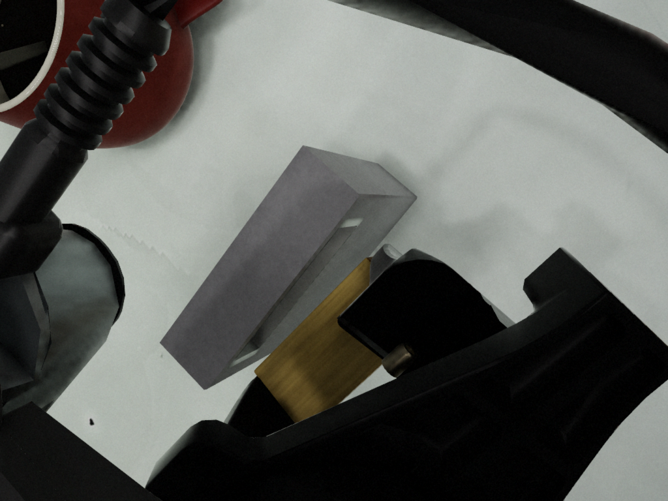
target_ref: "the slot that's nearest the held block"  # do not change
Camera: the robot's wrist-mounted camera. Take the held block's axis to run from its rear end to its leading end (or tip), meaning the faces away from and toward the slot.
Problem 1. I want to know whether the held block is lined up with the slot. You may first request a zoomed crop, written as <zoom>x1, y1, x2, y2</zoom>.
<zoom>180, 190, 470, 480</zoom>
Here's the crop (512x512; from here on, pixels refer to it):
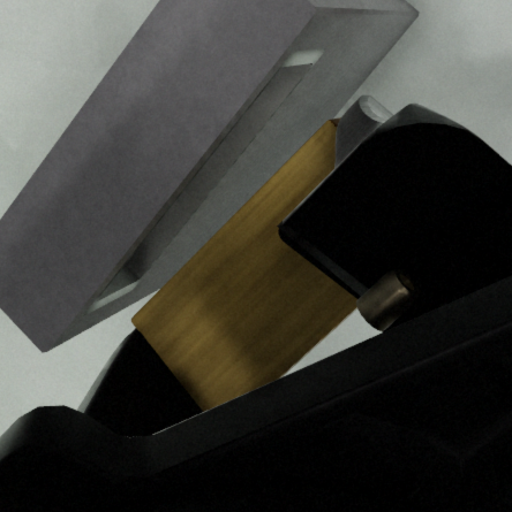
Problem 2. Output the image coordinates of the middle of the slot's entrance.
(204, 183)
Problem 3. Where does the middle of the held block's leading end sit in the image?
(239, 218)
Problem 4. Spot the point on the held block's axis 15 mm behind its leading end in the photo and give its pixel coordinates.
(290, 277)
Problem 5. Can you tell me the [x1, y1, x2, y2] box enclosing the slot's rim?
[94, 63, 313, 302]
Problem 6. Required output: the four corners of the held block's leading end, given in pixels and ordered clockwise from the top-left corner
(328, 117), (353, 113), (164, 302), (128, 320)
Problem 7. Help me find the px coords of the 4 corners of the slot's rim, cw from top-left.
(282, 67), (313, 63), (139, 279), (94, 302)
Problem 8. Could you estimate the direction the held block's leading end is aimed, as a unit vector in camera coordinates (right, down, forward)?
[-0.65, -0.72, 0.22]
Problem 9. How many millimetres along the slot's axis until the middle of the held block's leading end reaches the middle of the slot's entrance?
10 mm
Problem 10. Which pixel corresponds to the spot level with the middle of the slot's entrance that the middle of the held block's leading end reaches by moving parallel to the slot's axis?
(201, 182)
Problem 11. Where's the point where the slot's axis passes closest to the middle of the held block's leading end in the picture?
(241, 218)
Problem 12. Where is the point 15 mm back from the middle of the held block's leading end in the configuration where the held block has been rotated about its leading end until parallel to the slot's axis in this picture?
(296, 271)
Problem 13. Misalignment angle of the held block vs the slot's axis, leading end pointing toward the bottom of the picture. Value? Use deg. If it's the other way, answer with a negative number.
-5
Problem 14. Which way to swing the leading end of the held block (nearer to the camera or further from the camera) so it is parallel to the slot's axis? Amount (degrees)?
0°
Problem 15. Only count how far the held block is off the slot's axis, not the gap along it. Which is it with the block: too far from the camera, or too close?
Too close to the camera, 2 mm.
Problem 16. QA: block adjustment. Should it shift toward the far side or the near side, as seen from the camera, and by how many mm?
Far side, 2 mm
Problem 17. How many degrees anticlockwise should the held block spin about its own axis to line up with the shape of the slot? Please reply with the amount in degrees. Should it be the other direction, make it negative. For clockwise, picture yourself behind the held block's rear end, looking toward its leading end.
0
